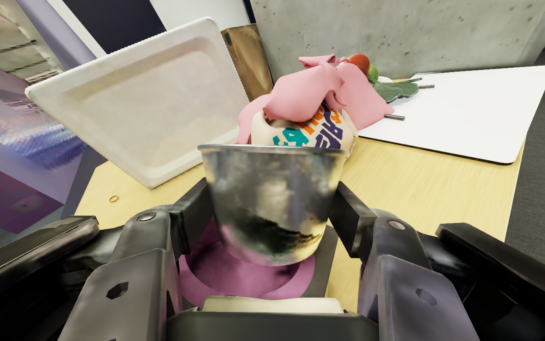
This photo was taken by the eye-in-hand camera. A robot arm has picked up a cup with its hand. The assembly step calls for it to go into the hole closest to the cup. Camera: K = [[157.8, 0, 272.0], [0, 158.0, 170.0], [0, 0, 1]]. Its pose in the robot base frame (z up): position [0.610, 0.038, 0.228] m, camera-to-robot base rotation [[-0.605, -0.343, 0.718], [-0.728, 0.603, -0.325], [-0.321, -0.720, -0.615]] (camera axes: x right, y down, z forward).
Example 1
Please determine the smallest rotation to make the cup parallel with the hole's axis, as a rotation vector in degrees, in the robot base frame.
[0, -12, -9]
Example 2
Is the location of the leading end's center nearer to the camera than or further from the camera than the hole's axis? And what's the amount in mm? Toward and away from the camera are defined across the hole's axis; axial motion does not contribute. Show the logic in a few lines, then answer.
Leading end at (270, 235), hole at (247, 237)
Gap along the axis ≈ 7.9 mm
Pushed straight in, it lands at (267, 246)
Its miss has a component of 4.3 px nearer to the camera
Scale that way ≈ 1.15 px/mm
Offset = 4.3 / 1.15 = 3.7 mm
Final answer: 3.7 mm nearer
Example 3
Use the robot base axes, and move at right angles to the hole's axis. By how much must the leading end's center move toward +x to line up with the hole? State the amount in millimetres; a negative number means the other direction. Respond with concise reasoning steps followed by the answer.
Move to the right ≈ -13.7 mm, along [-0.66, -0.60, -0.46]
Move further from the camera ≈ 3.8 mm, along [0.75, -0.52, -0.40]
x: -13.7 × -0.66 + 3.8 × 0.75 = 11.9 mm
Final answer: 11.9
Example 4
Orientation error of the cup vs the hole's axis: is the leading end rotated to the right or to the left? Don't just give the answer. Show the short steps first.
Leading end at (270, 235)
50 mm back along its center line: (273, 153)
If it were straight, that would be at (287, 157)
The difference has a component of 14.5 px to the left
At about 1.81 px/mm, that's 14.5 / 1.81 = 8.0 mm
Its rear end leans asin(8.0 / 50) = 9° that way, so its leading end points to the right
Final answer: Right
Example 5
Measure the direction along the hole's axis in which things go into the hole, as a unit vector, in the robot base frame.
[0.00, 0.61, -0.79]
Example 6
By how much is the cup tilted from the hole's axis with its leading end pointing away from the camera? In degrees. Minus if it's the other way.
-11
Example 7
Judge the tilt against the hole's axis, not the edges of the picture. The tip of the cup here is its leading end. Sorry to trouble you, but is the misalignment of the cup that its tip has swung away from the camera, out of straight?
No
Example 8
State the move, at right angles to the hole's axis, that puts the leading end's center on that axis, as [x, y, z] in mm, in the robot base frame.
[11.9, 6.2, 4.8]
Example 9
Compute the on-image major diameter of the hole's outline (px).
117
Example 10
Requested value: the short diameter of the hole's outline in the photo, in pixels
89
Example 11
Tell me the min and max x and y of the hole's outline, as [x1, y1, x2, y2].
[184, 207, 301, 296]
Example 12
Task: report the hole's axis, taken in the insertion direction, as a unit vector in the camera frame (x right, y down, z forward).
[-0.19, 0.94, 0.29]
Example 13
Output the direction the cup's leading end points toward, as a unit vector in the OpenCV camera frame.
[-0.04, 0.99, 0.09]
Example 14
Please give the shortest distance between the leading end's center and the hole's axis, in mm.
14.2
